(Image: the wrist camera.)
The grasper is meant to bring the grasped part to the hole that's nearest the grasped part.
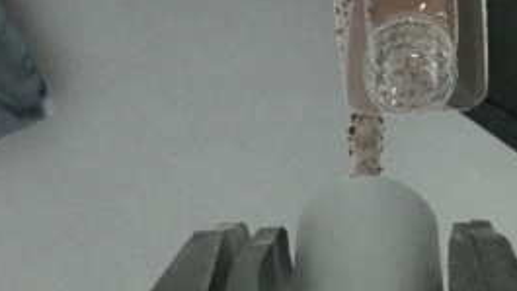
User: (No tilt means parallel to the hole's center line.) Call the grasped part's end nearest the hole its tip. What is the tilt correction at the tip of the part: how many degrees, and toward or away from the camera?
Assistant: 8° toward the camera

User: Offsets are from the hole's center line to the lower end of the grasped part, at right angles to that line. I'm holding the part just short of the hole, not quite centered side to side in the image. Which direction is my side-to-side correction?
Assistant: Rightward.

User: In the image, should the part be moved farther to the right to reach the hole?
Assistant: Yes

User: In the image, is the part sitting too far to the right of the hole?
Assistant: No

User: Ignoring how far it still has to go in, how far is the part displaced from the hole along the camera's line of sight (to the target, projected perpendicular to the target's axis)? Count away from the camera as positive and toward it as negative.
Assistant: -2 mm

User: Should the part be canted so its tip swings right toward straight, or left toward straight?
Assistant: Right

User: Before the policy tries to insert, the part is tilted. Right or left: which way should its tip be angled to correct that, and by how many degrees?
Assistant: Right, 3 degrees
